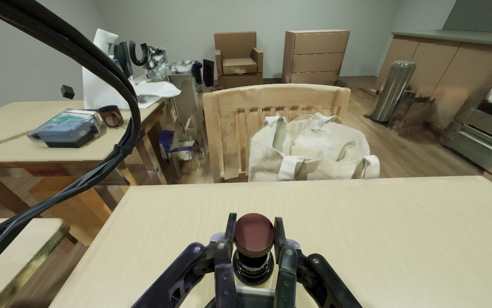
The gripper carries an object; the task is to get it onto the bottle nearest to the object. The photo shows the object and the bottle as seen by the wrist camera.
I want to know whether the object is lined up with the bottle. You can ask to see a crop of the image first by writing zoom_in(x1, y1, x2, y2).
zoom_in(200, 200, 300, 300)
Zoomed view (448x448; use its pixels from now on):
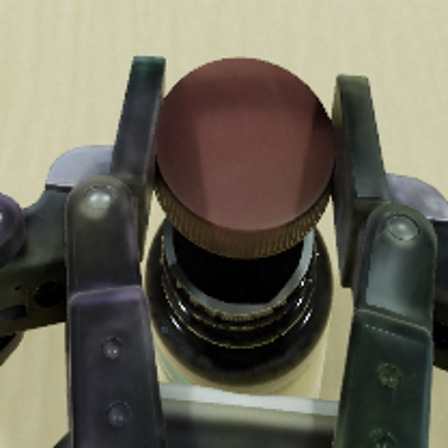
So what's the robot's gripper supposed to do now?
Tilt the object's top 4° left, pivoting on its bottom. Move the object 1.0 mm left and 7.1 mm to the near side. Then slide it straight on.
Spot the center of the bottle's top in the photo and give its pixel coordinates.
(237, 230)
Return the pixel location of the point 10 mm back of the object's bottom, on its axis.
(244, 137)
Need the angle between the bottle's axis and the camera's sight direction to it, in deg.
25
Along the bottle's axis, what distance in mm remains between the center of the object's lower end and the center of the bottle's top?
17.1 mm
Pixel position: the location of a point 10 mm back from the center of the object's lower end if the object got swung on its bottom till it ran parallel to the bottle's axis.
(241, 136)
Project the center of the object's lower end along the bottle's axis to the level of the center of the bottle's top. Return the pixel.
(241, 199)
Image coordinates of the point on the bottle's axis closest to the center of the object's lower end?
(237, 192)
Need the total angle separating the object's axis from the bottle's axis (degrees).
4
